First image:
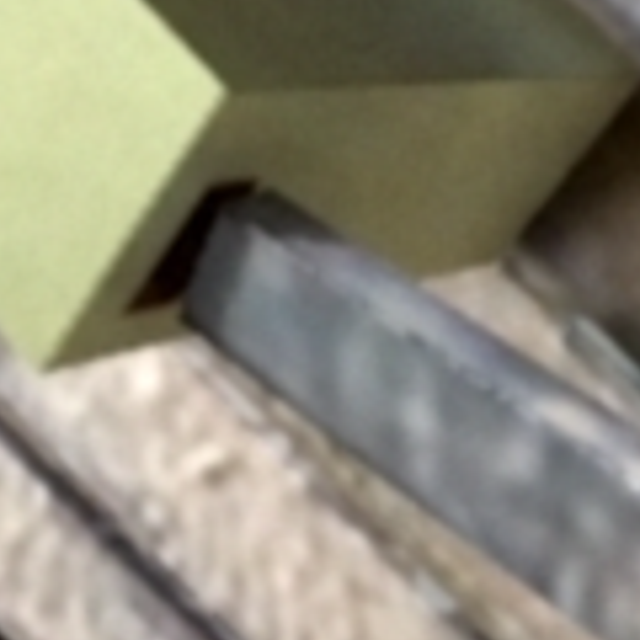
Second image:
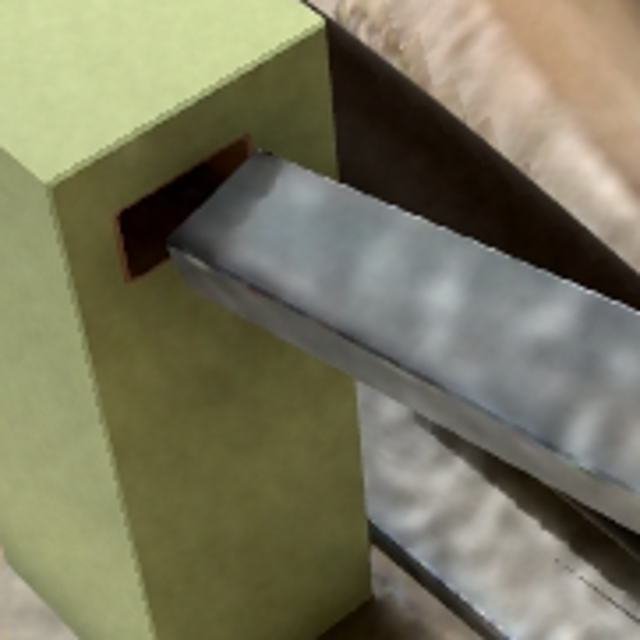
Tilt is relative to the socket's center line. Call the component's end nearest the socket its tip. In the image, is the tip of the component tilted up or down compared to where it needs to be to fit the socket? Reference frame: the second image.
down
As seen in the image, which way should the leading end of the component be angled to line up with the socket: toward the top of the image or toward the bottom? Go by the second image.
top
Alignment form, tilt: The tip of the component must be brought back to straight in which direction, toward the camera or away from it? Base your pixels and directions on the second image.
The tip must be brought back 4° away from the camera.
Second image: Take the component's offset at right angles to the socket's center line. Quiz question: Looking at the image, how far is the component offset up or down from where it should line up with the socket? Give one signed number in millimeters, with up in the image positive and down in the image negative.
+1 mm
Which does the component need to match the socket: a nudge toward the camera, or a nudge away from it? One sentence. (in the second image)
It needs a nudge toward the camera.
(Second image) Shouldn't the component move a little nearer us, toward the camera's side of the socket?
Yes
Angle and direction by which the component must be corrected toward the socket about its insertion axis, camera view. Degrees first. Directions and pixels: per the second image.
12° clockwise
